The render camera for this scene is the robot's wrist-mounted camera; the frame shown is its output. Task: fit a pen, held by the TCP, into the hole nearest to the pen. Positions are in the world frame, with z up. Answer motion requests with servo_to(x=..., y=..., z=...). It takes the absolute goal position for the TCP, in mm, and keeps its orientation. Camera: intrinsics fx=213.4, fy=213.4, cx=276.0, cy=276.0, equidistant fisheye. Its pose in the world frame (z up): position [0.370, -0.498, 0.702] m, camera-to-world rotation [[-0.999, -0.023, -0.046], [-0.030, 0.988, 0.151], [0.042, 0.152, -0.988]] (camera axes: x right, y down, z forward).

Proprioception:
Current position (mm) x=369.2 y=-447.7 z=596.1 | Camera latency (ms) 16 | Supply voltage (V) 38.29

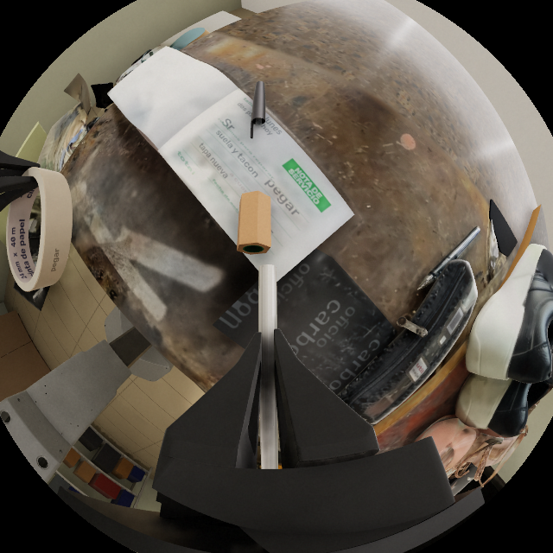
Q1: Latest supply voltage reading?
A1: 38.29 V
